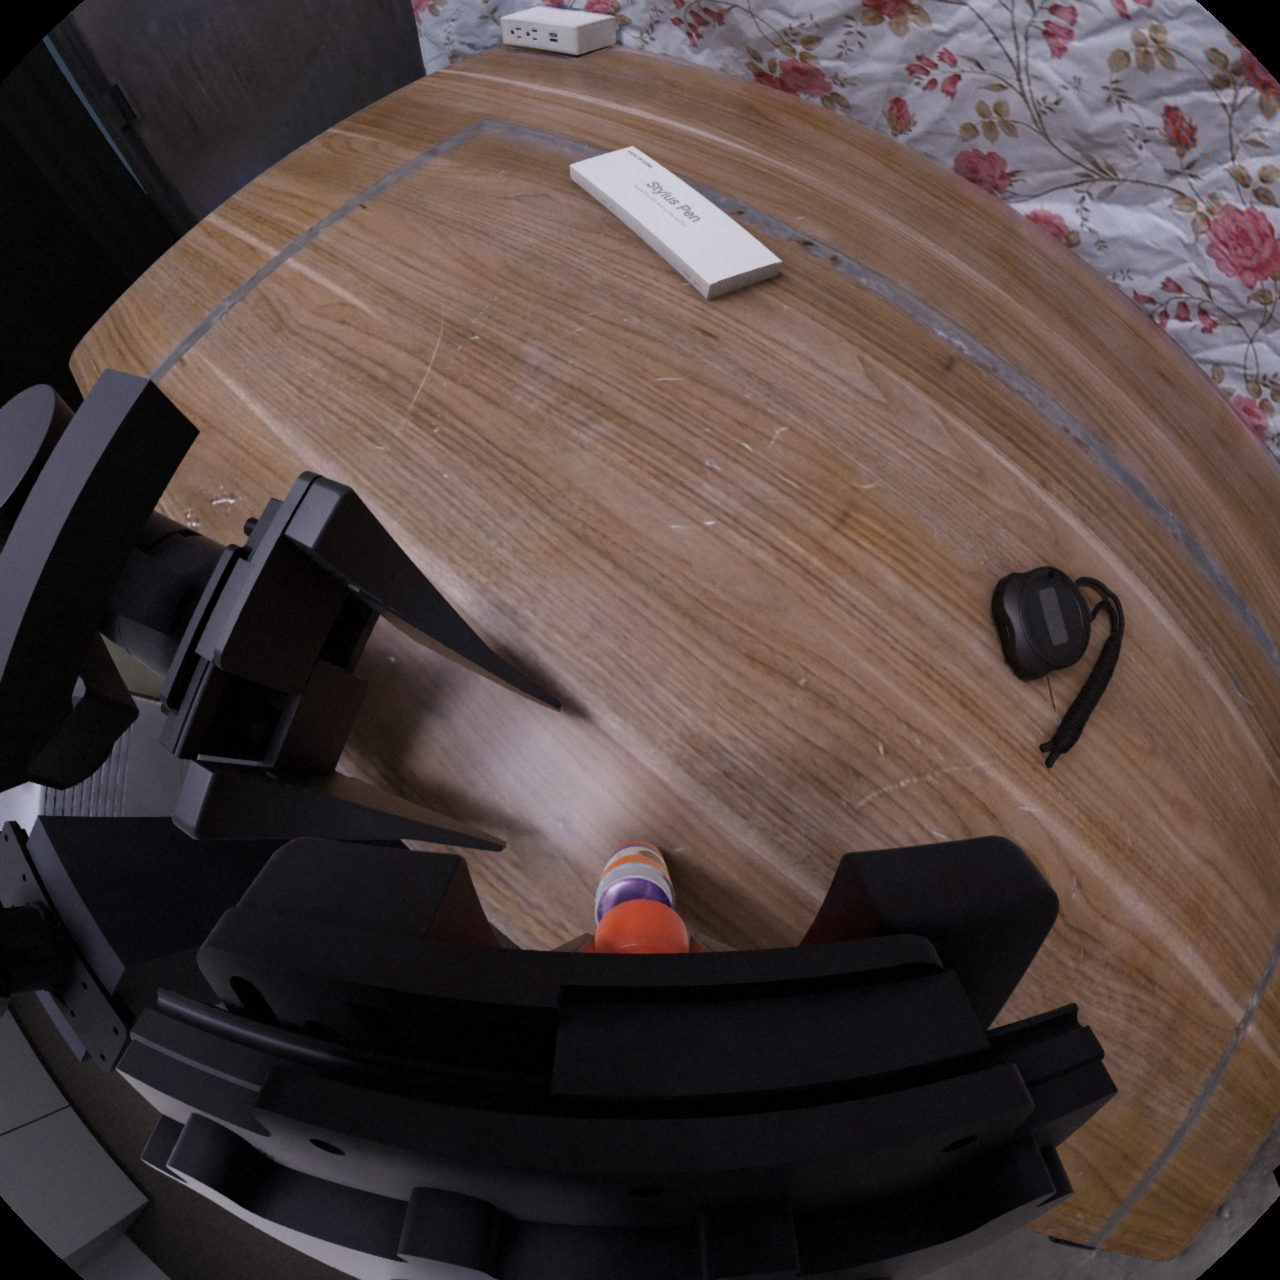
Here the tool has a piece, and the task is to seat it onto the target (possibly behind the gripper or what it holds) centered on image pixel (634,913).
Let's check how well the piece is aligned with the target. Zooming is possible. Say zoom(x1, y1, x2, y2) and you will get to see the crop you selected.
zoom(550, 860, 730, 1040)
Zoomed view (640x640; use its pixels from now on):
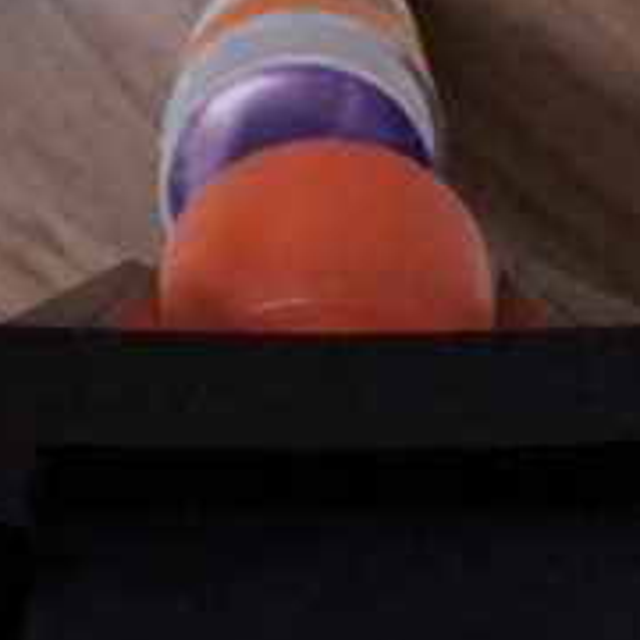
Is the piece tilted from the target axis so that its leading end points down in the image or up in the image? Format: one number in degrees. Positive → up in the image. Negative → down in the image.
13
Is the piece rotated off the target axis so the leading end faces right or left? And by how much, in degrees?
0°
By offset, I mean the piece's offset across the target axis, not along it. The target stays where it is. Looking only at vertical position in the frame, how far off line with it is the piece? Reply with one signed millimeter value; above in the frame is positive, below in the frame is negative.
-6.8 mm
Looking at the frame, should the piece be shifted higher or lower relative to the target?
Higher
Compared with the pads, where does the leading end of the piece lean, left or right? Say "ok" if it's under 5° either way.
ok
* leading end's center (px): (325, 279)
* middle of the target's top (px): (301, 191)
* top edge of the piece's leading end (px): (325, 138)
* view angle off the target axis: 13°
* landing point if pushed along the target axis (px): (324, 265)
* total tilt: 13°
